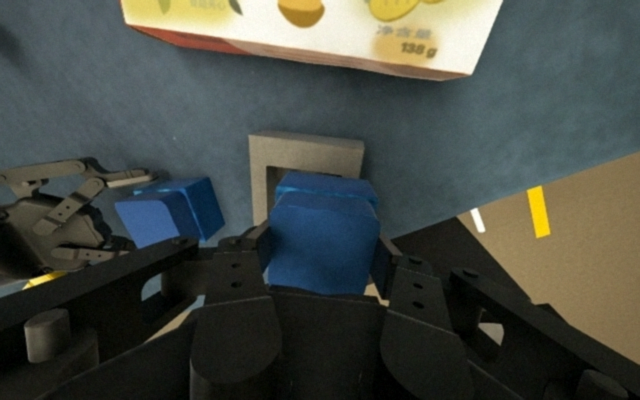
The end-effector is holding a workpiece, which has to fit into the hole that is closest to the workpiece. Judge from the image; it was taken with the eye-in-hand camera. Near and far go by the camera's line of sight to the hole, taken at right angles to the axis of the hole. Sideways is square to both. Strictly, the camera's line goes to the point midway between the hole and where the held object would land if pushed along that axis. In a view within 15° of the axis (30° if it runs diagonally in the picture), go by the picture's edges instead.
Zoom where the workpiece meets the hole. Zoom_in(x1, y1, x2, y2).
zoom_in(230, 80, 480, 330)
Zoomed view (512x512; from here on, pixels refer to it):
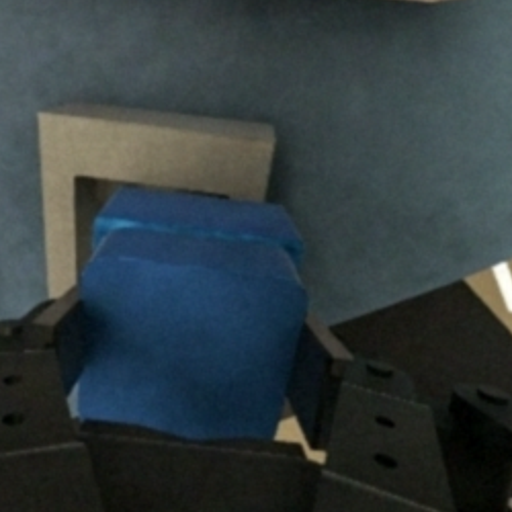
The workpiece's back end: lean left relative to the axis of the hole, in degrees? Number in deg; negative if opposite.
-6
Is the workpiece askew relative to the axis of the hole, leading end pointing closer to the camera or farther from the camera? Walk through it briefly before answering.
Leading end at (191, 271)
50 mm back along its center line: (186, 343)
If it were straight, that would be at (166, 348)
The difference has a component of 11.9 px closer to the camera
At about 2.68 px/mm, that's 11.9 / 2.68 = 4.4 mm
Its back end leans asin(4.4 / 50) = 5° that way, so its leading end points farther from the camera
Final answer: farther
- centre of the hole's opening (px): (146, 256)
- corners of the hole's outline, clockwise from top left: (73, 173), (230, 195), (211, 330), (76, 306)
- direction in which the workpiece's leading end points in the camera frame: [0.04, -0.37, 0.93]
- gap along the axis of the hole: 9.1 mm
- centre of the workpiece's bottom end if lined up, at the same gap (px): (140, 265)
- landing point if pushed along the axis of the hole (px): (194, 261)
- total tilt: 8°
